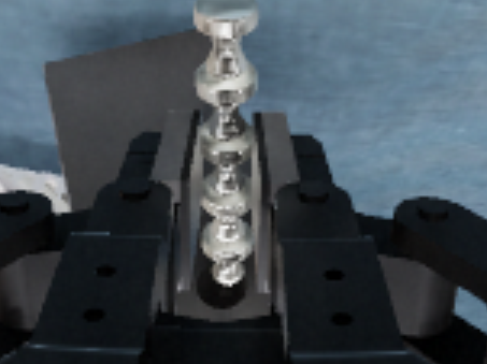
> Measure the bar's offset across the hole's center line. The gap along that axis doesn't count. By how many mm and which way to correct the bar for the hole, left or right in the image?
1.6 mm left
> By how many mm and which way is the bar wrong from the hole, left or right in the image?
1.6 mm right
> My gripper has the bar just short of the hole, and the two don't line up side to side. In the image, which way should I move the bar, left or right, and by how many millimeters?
Left, 1.6 mm
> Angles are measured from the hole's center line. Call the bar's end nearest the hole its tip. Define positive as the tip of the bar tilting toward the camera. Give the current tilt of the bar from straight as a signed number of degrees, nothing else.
15
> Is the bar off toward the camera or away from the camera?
away from the camera
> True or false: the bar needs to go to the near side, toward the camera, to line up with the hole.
True
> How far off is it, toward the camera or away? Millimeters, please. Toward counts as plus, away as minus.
-1.7 mm
